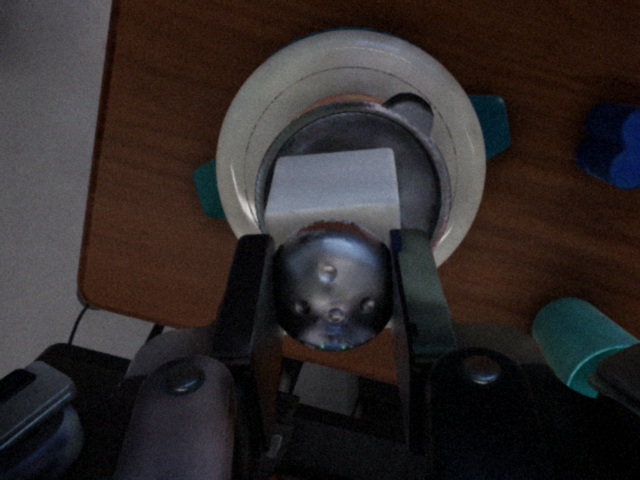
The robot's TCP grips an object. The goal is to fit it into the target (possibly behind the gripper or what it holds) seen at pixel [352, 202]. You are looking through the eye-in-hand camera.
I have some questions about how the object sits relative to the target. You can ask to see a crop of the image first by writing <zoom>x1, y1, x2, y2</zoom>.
<zoom>170, 40, 520, 390</zoom>
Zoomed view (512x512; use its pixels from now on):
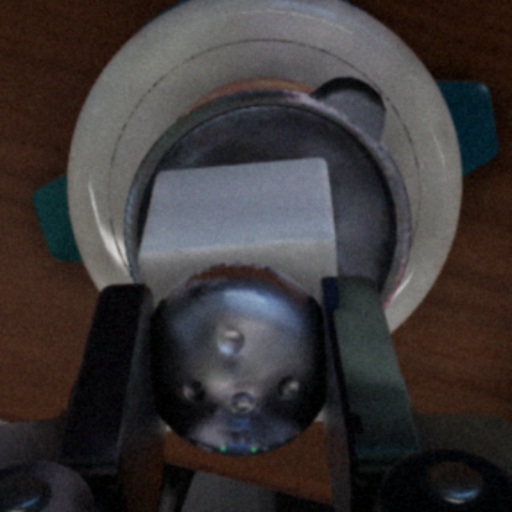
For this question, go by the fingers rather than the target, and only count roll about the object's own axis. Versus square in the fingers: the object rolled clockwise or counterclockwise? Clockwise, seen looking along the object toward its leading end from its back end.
counterclockwise
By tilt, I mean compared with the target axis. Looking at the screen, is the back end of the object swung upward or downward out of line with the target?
upward
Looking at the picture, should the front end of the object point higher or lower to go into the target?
higher
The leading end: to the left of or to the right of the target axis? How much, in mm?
4.3 mm left
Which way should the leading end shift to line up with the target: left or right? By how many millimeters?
4.3 mm right
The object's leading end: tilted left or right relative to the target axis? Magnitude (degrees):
0°
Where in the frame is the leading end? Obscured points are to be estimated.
[246, 245]
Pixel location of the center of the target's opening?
[266, 237]
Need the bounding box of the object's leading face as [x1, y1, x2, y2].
[155, 156, 334, 329]
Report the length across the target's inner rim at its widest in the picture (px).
257
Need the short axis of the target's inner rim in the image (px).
248
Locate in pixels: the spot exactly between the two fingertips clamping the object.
[238, 343]
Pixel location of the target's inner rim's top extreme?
[268, 105]
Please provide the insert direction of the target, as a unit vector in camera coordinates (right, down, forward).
[0.05, -0.31, 0.95]
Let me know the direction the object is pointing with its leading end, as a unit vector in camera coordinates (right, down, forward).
[0.05, -0.27, 0.96]
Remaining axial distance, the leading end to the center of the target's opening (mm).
Hard to tell from nearly end-on: roughly 0 to 17 mm. A look from the side would help.
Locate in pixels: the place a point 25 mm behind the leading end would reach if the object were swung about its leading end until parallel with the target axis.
[245, 280]
